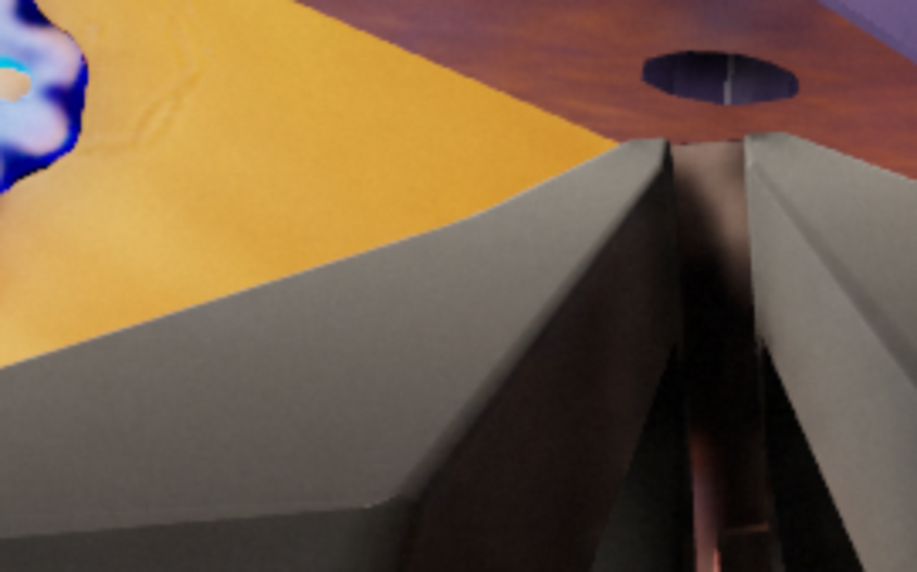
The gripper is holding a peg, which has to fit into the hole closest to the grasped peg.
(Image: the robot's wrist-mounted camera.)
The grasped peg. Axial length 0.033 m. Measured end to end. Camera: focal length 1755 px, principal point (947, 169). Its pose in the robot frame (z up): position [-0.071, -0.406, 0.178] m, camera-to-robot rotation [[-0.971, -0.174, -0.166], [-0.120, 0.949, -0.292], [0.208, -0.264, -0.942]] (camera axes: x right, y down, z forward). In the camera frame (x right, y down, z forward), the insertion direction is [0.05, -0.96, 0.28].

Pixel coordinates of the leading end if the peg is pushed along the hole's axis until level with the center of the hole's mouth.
(714, 78)

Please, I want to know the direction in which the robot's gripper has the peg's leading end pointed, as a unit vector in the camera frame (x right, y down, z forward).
[-0.06, -1.00, -0.04]

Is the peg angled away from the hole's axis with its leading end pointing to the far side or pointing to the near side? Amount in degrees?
Near side, 18°

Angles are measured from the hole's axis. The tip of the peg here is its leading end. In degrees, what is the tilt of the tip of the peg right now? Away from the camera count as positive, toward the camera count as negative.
-18°

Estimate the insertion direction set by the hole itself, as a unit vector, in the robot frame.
[0.07, -1.00, 0.00]

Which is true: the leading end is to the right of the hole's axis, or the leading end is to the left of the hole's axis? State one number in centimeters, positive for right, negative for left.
-0.03

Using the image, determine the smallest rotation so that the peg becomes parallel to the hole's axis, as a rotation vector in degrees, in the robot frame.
[17, 1, -10]

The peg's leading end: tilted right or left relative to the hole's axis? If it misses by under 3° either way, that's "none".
Left

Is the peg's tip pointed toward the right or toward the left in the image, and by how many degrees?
Toward the left, 9°

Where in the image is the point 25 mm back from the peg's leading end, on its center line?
(733, 539)

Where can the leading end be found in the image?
(708, 142)

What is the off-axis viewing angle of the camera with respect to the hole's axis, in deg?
71°

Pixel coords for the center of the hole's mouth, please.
(719, 79)

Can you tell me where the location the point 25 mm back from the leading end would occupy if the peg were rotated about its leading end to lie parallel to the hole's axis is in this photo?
(670, 552)
